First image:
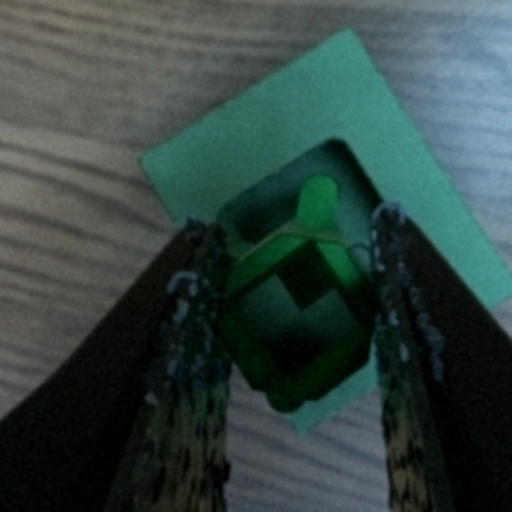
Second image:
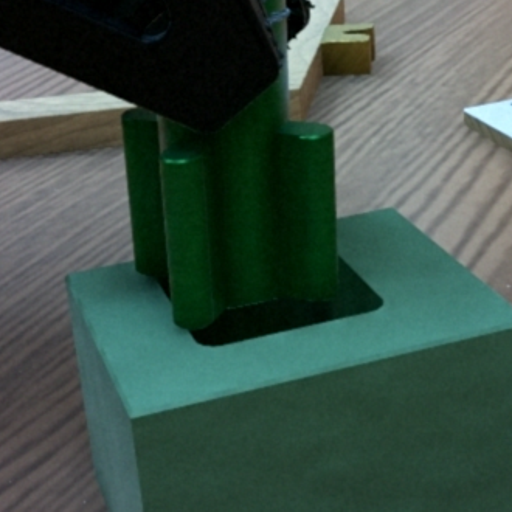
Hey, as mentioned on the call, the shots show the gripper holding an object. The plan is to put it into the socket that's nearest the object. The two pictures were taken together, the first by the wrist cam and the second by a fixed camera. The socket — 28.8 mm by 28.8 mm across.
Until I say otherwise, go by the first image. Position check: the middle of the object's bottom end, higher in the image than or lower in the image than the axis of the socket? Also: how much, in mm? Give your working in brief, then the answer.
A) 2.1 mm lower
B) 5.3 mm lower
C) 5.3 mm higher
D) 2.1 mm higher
Leading end at (308, 269), socket at (316, 238)
Gap along the axis ≈ 0.6 mm
Pushed straight in, it lands at (308, 268)
Its miss has a component of 29.9 px down in the image
Scale that way ≈ 5.62 px/mm
Offset = 29.9 / 5.62 = 5.3 mm
Final answer: B
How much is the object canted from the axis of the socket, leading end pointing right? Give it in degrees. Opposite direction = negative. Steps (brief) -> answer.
Leading end at (308, 269)
30 mm back along its center line: (302, 294)
If it were straight, that would be at (301, 302)
The difference has a component of 1.1 px right
At about 7.2 px/mm, that's 1.1 / 7.2 = 0.2 mm
Its back end leans asin(0.2 / 30) = 0° that way
Final answer: 0
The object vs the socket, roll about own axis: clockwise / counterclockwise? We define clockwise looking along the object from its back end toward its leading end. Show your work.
Across its leading end, its midline runs from (268, 210) to (349, 330)
Matched to the socket, that would run from (271, 208) to (346, 332)
So it's rolled about 3° counterclockwise
Final answer: counterclockwise
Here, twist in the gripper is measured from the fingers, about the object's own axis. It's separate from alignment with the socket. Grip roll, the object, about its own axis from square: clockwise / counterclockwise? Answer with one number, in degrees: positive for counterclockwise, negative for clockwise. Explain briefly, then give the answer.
Across its leading end, its midline runs from (268, 210) to (349, 330)
Square in the fingers, that would run from (304, 197) to (311, 344)
So it's rolled about 32° counterclockwise
Final answer: 32
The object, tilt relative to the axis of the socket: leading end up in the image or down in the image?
down
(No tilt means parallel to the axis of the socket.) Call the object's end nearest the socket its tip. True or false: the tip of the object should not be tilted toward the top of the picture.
False
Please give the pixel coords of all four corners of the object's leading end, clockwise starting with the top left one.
(210, 251), (325, 169), (407, 287), (290, 374)
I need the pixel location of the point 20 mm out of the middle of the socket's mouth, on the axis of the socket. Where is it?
(313, 253)
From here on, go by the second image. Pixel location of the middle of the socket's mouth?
(265, 289)
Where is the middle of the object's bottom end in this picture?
(234, 280)
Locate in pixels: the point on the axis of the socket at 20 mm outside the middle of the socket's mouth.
(254, 166)
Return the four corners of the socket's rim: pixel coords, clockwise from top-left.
(151, 272), (320, 237), (391, 307), (200, 350)
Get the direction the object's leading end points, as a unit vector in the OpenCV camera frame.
[0.06, 0.92, 0.38]
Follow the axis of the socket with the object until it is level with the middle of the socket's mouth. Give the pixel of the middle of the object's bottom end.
(234, 283)
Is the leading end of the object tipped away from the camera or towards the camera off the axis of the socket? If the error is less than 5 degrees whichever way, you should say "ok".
ok
